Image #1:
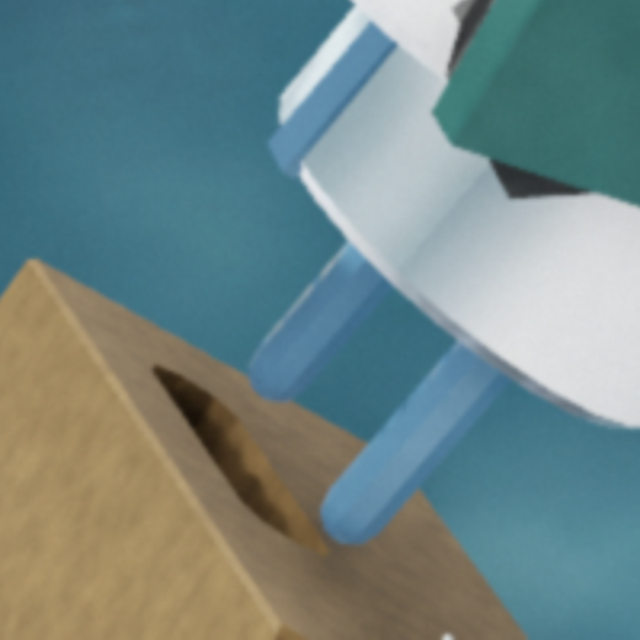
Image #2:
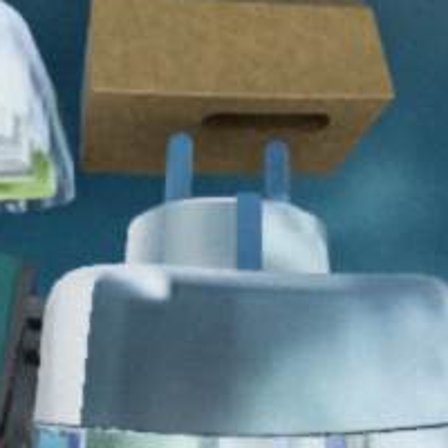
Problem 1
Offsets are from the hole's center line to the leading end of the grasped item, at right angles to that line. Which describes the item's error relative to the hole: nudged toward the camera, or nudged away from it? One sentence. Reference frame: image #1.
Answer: It's nudged toward the camera.
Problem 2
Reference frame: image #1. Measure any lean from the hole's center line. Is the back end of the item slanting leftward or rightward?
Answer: It slants rightward.
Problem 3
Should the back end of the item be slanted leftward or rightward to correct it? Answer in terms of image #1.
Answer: It should be slanted leftward.
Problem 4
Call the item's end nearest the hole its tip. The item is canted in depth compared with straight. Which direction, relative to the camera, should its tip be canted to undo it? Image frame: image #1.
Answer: Toward the camera
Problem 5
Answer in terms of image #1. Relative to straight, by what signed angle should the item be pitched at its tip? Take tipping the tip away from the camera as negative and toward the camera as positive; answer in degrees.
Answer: +4°
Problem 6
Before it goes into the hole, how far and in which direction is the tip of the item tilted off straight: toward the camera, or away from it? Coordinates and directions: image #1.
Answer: 4° away from the camera
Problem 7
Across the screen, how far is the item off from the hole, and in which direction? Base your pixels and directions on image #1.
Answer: 3.6 mm to the right
